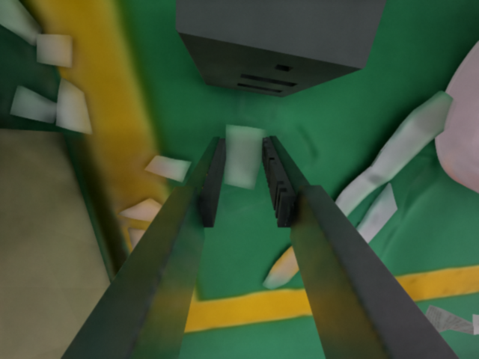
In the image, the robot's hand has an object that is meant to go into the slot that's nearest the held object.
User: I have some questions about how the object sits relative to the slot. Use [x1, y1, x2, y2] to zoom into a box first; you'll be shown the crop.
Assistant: [150, 50, 330, 230]
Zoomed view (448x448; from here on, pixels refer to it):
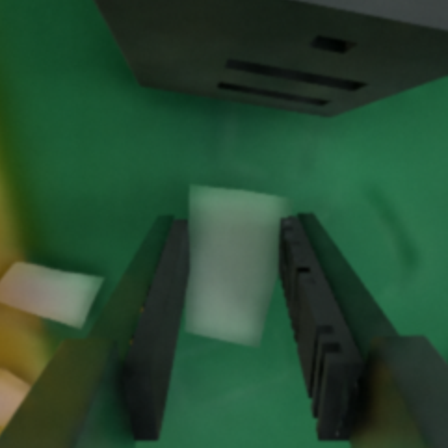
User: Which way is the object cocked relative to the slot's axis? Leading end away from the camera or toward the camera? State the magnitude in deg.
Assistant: Away, 4 deg
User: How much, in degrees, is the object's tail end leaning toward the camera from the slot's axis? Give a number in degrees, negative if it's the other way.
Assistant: 4
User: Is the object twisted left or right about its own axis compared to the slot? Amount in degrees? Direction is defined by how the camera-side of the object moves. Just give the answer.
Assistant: Left, 11 deg
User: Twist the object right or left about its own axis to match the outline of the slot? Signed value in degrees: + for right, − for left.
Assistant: 11
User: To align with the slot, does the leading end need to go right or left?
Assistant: Right
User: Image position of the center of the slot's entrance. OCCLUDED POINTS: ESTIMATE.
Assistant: (295, 75)
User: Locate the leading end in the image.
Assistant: (242, 190)
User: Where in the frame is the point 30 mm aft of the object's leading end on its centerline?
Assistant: (223, 321)
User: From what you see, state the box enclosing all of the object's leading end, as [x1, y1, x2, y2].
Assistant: [189, 182, 294, 198]
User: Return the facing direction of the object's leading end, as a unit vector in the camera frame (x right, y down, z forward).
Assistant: [0.14, -0.96, -0.25]
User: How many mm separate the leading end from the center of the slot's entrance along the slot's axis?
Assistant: 23 mm
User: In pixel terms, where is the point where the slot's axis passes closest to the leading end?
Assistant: (275, 195)
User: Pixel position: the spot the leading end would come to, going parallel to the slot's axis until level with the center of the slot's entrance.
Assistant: (259, 70)
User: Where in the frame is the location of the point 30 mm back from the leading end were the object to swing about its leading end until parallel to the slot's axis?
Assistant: (223, 319)
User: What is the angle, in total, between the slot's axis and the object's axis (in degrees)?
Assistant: 4 deg
